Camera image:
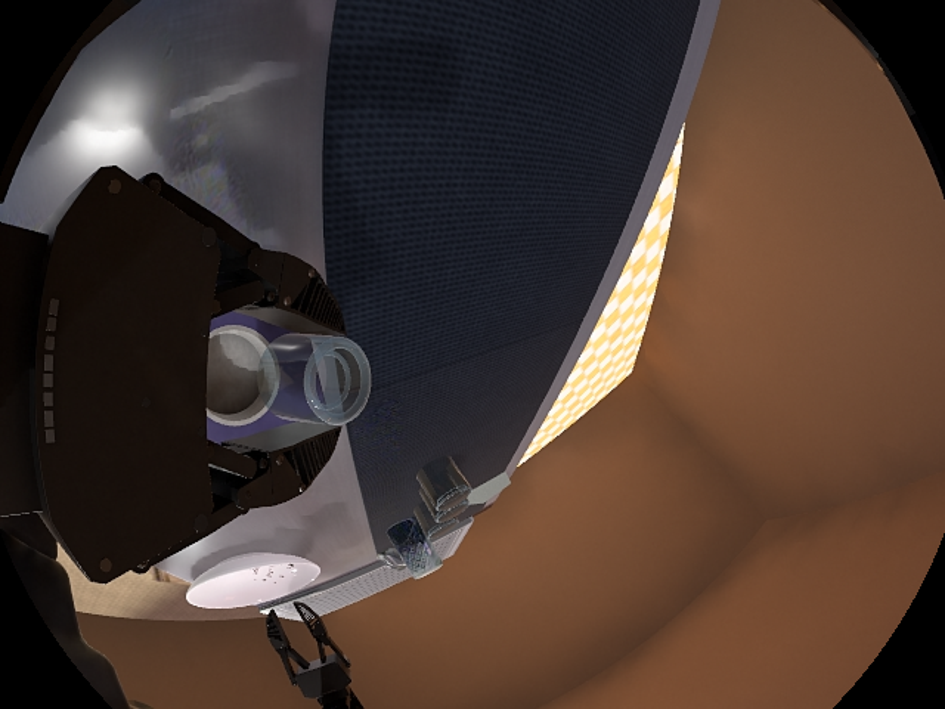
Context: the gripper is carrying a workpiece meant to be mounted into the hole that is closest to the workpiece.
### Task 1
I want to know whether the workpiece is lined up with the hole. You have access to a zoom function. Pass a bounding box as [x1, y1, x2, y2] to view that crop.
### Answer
[140, 190, 440, 490]
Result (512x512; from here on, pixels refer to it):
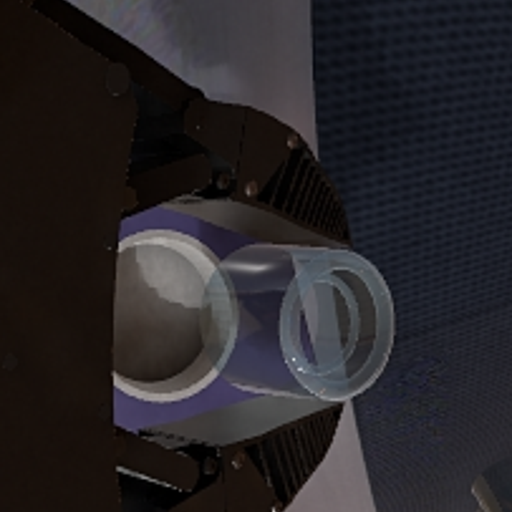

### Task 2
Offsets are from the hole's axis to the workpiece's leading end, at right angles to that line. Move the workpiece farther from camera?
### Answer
No

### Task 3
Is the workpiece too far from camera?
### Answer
Yes

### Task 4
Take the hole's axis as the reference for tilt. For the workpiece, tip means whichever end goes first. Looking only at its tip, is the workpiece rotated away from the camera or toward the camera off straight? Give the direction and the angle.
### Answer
Toward the camera, 13.2°

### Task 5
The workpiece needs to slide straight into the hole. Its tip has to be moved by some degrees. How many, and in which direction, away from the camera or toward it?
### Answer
13.2 degrees, away from the camera.

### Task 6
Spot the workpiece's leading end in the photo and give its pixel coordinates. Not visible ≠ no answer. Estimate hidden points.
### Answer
(262, 318)

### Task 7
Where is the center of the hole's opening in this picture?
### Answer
(162, 316)

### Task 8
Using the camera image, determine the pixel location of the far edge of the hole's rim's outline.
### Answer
(230, 327)

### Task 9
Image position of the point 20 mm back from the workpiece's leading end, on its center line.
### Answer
(297, 321)

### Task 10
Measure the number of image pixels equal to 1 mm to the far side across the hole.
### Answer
2.8

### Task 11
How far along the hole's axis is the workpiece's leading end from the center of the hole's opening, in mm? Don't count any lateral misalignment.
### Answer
Can't tell exactly when looking along the axis: roughly 0 to 21 mm. A side view would settle it.

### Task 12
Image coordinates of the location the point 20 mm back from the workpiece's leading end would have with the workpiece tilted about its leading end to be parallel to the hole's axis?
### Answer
(285, 321)

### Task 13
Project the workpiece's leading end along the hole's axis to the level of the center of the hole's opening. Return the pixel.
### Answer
(252, 317)
